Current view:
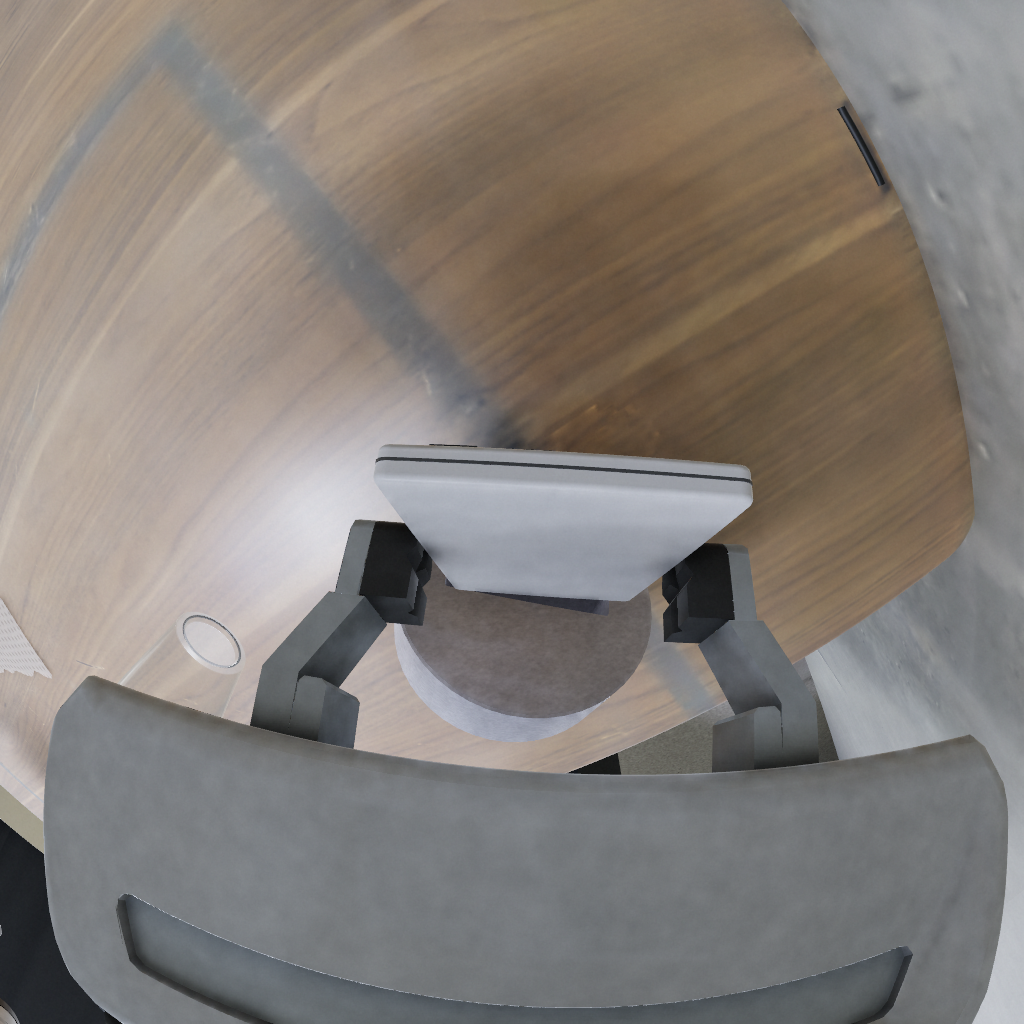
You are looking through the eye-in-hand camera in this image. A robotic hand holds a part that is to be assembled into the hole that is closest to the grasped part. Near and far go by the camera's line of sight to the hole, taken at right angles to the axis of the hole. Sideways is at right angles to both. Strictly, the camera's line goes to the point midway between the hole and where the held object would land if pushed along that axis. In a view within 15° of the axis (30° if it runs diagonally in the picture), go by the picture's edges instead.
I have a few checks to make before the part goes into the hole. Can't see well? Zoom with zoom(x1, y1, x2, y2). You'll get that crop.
zoom(220, 180, 830, 790)
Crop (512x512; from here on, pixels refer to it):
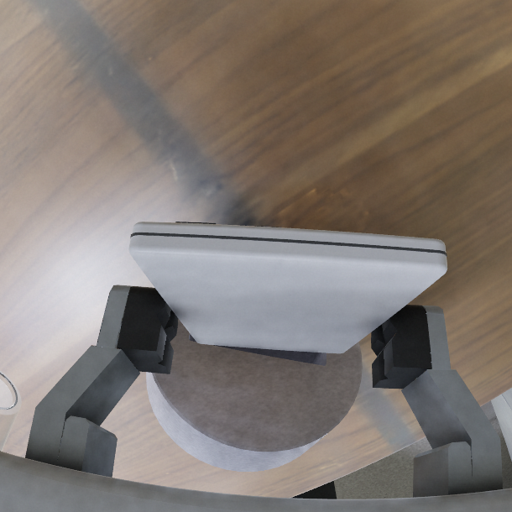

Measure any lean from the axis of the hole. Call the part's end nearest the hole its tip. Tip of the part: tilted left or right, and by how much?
Right by 3°

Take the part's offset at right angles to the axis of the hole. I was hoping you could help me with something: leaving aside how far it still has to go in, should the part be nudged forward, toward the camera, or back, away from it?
back

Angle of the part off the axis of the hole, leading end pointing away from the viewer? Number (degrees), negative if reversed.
22

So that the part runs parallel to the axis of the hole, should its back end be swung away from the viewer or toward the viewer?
away

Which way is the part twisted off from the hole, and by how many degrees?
Counterclockwise, 3°

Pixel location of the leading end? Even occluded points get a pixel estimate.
[269, 341]

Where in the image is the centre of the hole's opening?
[260, 342]

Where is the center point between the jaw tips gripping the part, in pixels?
[278, 301]

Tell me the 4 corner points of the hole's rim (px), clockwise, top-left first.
[192, 316], [326, 343], [326, 366], [188, 340]

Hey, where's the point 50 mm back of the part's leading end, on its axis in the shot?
[281, 299]

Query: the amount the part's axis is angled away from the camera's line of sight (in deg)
12 deg

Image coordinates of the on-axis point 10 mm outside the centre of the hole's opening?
[266, 329]

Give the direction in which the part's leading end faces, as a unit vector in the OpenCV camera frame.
[0.00, 0.34, 0.94]

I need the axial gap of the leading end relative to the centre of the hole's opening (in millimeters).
22 mm

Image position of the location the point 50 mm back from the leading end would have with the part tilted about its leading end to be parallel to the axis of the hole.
[317, 244]

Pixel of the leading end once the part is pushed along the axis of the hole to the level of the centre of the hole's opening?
[255, 369]

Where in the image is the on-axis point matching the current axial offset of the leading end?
[274, 312]
